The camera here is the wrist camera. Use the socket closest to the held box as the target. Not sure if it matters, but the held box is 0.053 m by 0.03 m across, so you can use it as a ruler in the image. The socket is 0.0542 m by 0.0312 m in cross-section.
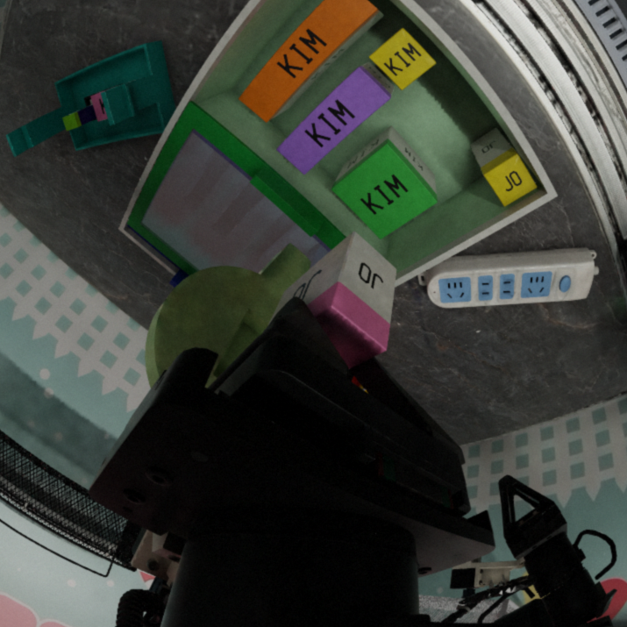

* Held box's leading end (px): (290, 339)
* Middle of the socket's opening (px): (251, 353)
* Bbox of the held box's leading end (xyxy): [250, 290, 322, 394]
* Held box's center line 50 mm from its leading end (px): (354, 295)
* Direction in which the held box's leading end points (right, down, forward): [-0.58, 0.44, 0.69]
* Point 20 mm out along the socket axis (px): (269, 343)
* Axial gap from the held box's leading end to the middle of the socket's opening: 37.1 mm
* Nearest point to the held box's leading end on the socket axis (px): (287, 333)
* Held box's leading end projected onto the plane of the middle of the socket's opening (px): (254, 358)
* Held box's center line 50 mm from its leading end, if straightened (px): (359, 302)
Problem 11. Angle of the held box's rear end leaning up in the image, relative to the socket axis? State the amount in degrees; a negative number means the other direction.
4
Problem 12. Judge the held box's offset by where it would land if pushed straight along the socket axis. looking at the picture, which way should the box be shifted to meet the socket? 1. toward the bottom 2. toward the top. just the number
2
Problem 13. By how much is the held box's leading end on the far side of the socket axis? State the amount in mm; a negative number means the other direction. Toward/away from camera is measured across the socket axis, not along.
0.2
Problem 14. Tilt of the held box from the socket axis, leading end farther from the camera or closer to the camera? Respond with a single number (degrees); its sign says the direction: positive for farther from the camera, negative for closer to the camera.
1
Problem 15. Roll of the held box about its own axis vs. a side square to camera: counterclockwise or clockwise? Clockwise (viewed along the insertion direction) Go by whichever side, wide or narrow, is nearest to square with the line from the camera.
Counterclockwise
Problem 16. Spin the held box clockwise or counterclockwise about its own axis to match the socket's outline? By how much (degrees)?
0°
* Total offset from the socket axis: 3.5 mm
